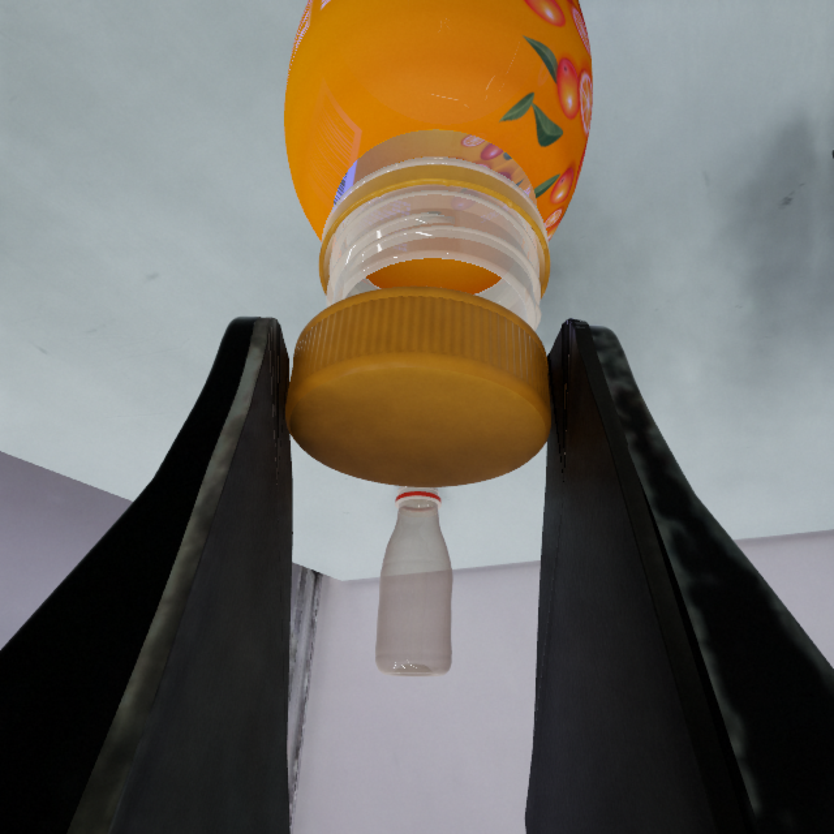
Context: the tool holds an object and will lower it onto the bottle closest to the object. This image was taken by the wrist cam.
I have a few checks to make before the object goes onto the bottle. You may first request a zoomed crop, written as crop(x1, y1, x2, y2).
crop(230, 50, 670, 490)
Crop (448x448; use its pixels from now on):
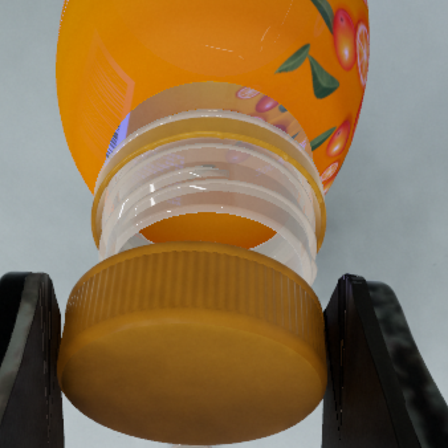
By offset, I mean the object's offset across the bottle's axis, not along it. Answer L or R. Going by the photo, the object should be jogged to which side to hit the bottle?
R
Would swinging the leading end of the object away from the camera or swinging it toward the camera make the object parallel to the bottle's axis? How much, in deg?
Away, 1°
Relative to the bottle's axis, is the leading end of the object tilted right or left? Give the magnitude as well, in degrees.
Right, 1°
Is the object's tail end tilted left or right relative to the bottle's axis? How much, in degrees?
Left, 1°
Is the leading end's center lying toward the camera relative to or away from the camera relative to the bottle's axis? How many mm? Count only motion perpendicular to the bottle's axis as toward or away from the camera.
Away, 2.1 mm
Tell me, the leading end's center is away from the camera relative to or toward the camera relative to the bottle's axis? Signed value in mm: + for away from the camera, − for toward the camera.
2.1
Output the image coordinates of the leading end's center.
[194, 330]
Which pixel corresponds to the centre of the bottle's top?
[207, 287]
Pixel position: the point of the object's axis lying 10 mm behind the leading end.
[191, 386]
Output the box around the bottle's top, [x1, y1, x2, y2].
[102, 205, 312, 345]
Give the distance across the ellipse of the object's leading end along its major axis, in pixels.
257 px
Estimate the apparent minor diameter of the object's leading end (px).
149 px
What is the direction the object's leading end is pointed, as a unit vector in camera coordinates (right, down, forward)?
[0.04, -0.87, 0.50]
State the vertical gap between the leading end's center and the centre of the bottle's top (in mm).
7.1 mm
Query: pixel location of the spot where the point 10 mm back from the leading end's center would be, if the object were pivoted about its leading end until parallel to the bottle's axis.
[192, 386]
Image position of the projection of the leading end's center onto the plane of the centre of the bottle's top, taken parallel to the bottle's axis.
[194, 295]
